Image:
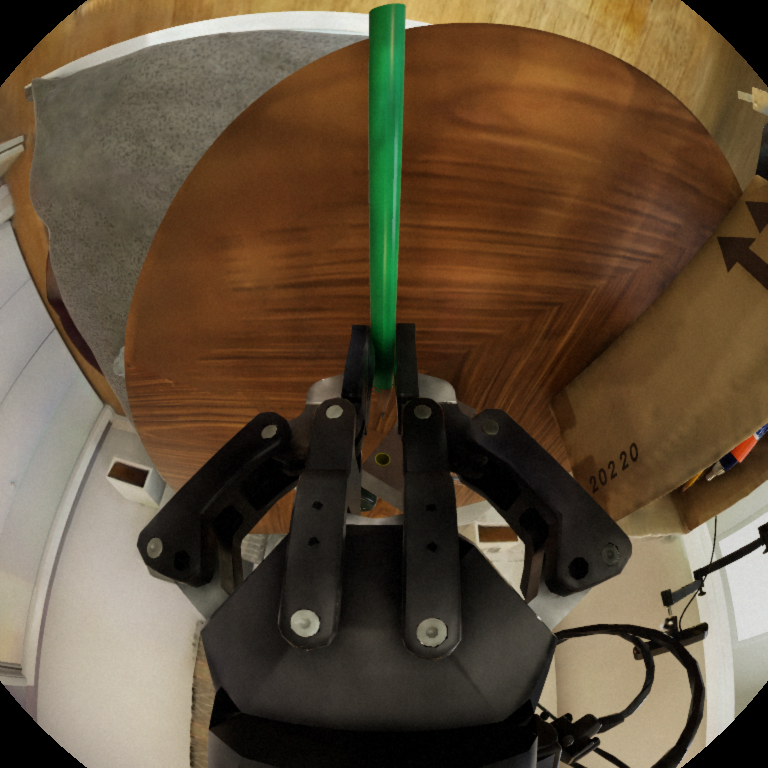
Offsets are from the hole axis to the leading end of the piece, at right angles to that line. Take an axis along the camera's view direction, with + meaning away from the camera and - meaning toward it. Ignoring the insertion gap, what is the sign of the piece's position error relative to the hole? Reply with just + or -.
+

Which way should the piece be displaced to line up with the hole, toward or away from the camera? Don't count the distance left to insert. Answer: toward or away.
toward
